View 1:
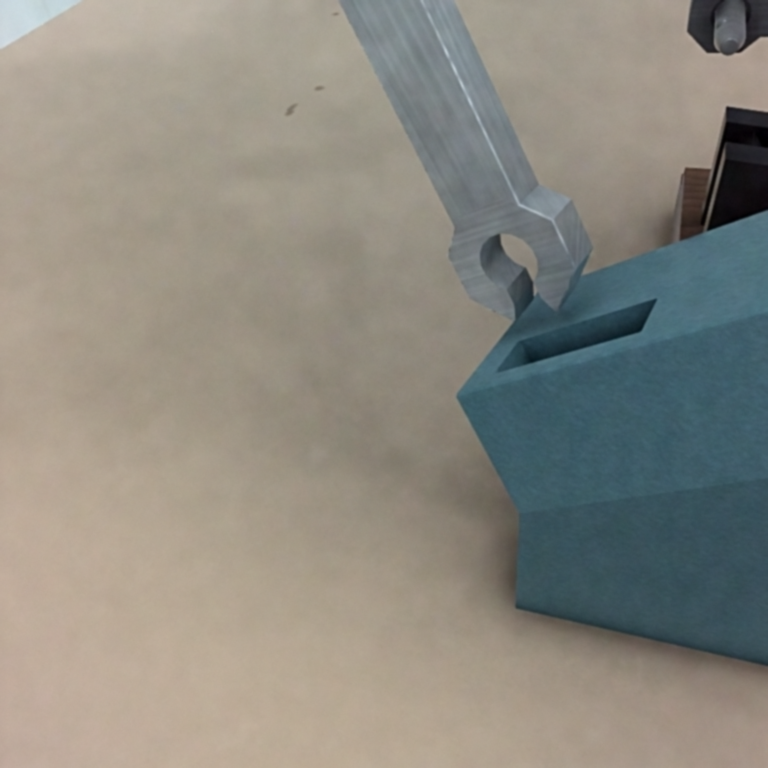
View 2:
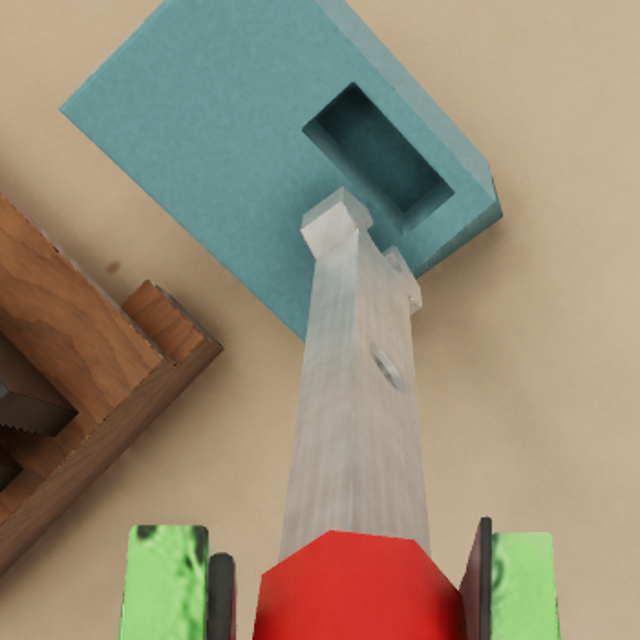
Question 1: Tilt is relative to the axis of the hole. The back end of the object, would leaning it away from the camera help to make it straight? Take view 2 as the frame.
Yes

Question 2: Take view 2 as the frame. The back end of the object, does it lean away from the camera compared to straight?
No

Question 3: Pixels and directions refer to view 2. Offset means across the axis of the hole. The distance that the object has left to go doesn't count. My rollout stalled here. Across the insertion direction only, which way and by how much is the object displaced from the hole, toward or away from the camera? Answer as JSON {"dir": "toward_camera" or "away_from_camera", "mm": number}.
{"dir": "away_from_camera", "mm": 15.9}

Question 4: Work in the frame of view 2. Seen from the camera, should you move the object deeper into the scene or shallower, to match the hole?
Shallower

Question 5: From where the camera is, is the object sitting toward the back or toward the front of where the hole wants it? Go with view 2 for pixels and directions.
back

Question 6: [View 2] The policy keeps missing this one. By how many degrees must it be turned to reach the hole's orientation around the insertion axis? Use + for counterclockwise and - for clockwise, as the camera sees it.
6°

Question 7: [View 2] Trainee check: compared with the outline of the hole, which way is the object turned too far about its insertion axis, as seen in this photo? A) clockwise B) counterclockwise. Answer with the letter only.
A

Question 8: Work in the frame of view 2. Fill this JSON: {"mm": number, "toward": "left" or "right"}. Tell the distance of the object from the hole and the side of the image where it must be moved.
{"mm": 2.3, "toward": "right"}
